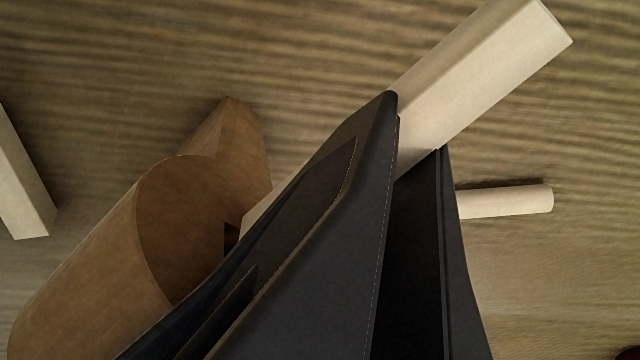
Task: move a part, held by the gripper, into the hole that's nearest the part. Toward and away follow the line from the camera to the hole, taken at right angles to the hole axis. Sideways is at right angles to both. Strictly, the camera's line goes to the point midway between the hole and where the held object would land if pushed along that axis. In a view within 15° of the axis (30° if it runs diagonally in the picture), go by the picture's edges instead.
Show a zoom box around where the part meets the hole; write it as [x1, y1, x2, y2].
[210, 190, 330, 310]
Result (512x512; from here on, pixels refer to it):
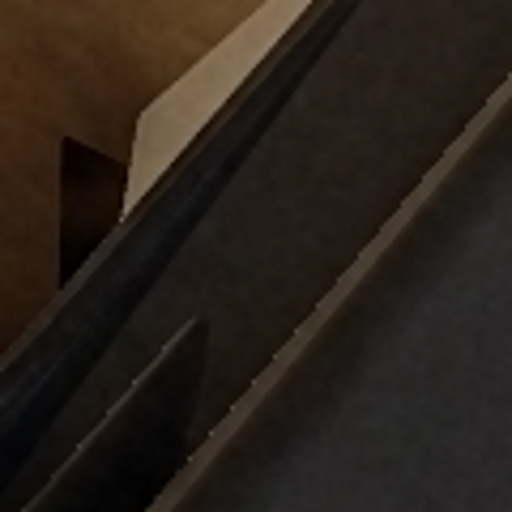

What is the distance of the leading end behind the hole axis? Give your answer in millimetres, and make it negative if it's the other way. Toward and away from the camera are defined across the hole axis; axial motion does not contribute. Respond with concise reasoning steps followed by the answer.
Leading end at (209, 241), hole at (160, 274)
Gap along the axis ≈ 2.3 mm
Pushed straight in, it lands at (178, 267)
Its miss has a component of 19.1 px away from the viewer
Scale that way ≈ 12.51 px/mm
Offset = 19.1 / 12.51 = 1.5 mm
Final answer: +1.5

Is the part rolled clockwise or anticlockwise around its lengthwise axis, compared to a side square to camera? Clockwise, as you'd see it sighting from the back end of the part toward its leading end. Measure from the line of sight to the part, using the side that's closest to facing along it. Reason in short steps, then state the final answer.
Across its leading end, its midline runs from (123, 185) to (291, 296)
Square to the camera, that would run from (139, 157) to (279, 325)
So it's rolled about 28° anticlockwise
Final answer: Anticlockwise

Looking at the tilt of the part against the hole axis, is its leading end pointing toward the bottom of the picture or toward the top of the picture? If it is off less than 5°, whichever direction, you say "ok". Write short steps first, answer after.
Leading end at (209, 241)
10 mm back along its center line: (350, 122)
If it were straight, that would be at (348, 121)
The difference has a component of 2.3 px toward the bottom of the picture
At about 22.06 px/mm, that's 2.3 / 22.06 = 0.1 mm
Its back end leans asin(0.1 / 10) = 1° that way, so its leading end points toward the top of the picture
Final answer: ok

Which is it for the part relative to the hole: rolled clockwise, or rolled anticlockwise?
Clockwise

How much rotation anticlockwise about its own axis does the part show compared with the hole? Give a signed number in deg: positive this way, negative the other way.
-8
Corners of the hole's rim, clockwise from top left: (62, 132), (250, 230), (260, 420), (58, 325)
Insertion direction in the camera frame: [-0.67, 0.59, 0.44]
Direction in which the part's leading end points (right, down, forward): [-0.68, 0.58, 0.43]
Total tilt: 1°
